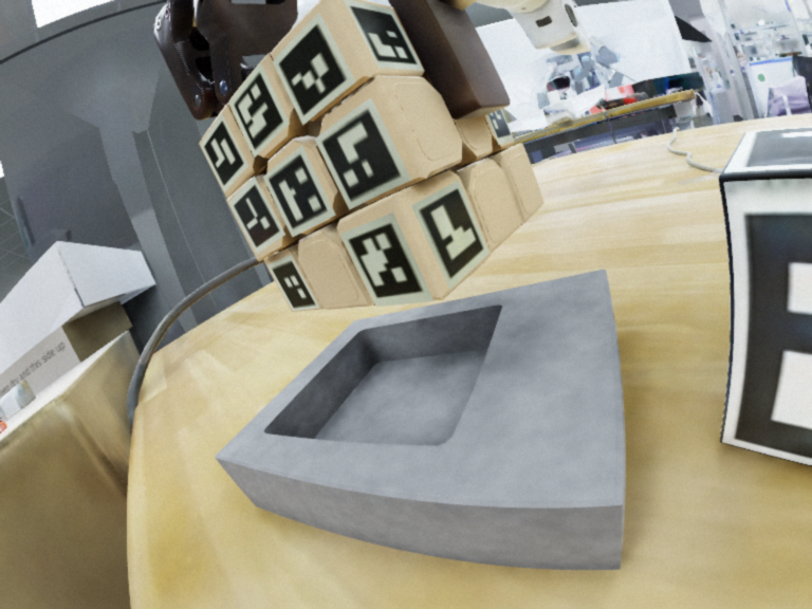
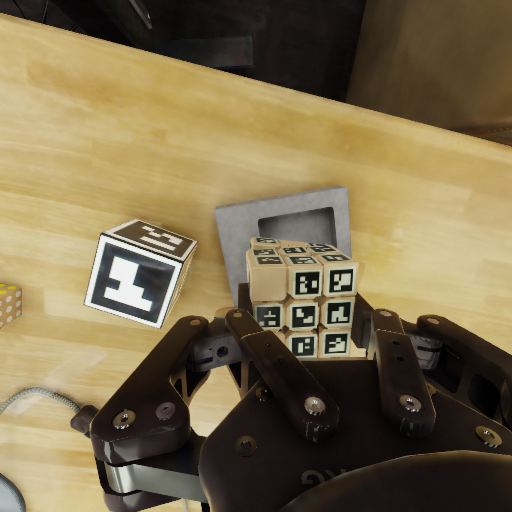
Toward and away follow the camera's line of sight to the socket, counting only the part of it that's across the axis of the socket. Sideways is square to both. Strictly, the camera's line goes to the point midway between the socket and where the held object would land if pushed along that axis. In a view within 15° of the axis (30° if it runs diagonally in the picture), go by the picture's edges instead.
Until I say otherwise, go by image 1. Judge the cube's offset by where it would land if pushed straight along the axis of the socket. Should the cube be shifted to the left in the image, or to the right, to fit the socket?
It should be shifted to the left.
